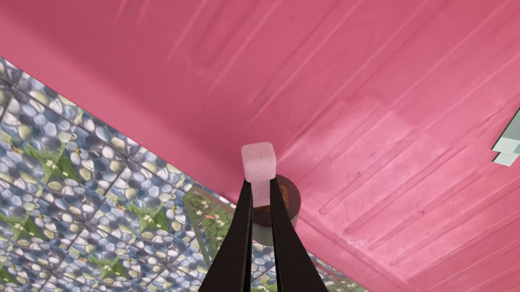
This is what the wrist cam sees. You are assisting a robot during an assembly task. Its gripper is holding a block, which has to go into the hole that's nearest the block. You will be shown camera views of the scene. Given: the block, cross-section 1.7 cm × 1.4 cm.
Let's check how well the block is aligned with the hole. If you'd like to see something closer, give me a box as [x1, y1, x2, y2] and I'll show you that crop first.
[200, 120, 310, 230]
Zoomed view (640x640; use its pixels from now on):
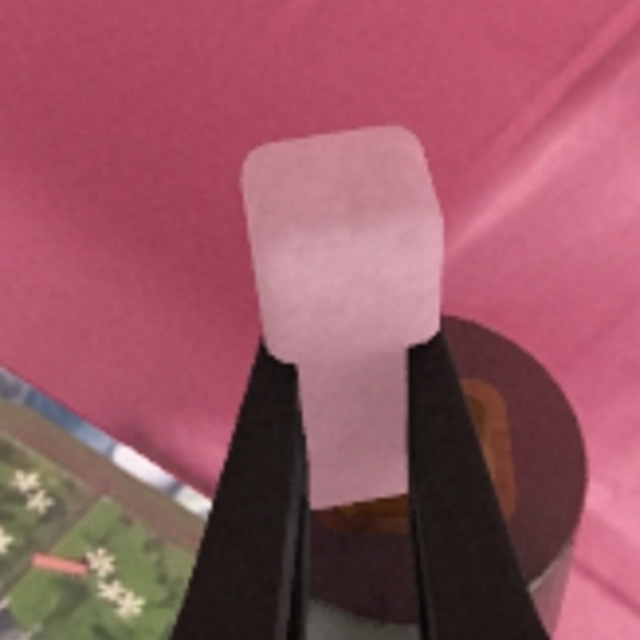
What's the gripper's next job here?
Twist the block 9° clockwise, as seen from its tail end. Move the block 6.8 mm right. Then guide it straight in.
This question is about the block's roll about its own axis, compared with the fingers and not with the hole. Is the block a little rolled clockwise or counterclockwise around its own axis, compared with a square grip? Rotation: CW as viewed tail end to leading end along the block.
Counterclockwise
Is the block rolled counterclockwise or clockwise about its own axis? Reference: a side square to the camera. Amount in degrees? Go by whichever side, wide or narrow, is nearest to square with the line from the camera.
Counterclockwise, 7°
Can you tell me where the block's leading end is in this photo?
(355, 454)
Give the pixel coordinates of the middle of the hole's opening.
(412, 453)
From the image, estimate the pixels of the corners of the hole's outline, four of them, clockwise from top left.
(332, 397), (485, 392), (498, 514), (333, 519)
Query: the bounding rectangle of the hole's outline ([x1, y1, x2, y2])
[332, 392, 498, 519]
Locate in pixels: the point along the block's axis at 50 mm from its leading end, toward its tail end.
(338, 177)
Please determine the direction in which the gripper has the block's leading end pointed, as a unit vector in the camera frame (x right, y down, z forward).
[0.03, 0.67, 0.74]
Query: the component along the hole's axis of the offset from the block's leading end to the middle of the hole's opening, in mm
1.3 mm
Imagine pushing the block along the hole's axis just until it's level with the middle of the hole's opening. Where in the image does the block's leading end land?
(355, 460)
